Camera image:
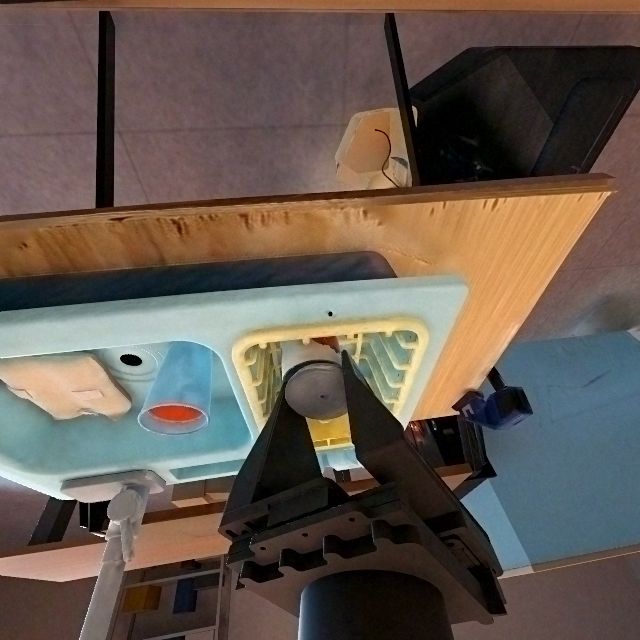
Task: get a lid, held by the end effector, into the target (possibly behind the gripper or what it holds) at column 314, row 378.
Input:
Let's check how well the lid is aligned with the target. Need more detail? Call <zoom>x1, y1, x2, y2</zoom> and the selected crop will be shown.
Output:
<zoom>260, 300, 400, 440</zoom>
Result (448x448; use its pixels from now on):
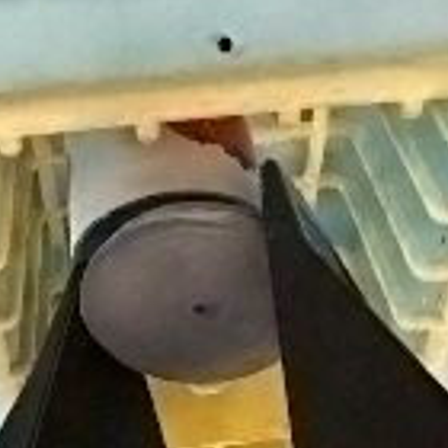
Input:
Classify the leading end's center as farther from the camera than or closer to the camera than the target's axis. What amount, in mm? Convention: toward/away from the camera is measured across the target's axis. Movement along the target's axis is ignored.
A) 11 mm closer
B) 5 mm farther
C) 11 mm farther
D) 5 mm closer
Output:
A
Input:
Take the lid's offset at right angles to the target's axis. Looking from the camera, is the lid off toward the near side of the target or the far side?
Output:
Near side
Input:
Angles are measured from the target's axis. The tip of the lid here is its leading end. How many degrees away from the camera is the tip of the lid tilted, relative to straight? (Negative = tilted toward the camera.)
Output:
13.0°
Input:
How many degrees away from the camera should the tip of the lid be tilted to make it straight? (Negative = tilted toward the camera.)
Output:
-13.0°
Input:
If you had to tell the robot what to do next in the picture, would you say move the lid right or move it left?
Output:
I'd say move it left.
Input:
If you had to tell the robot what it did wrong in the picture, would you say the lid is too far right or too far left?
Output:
I'd say it's too far right.
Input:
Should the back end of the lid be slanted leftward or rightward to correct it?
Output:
It should be slanted rightward.
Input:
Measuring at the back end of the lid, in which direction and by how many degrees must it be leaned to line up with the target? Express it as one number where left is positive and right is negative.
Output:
-6.8°
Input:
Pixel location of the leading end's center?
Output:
[199, 279]
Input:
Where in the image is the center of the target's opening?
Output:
[173, 251]
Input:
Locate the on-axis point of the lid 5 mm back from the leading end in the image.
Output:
[199, 298]
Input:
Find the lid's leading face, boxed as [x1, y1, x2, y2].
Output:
[95, 200, 302, 349]
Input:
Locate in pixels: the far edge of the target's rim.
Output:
[182, 301]
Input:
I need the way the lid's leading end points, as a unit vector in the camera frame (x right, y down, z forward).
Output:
[0.00, -0.53, 0.85]
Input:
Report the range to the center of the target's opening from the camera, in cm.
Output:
20.4 cm
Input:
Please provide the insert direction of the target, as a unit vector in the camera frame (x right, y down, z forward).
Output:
[-0.14, -0.70, 0.71]
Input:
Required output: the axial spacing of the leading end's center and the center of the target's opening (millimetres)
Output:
14
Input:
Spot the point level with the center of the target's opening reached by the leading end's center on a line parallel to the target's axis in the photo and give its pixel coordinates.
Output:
[189, 220]
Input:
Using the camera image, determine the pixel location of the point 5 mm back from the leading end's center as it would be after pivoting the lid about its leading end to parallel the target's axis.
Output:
[202, 301]
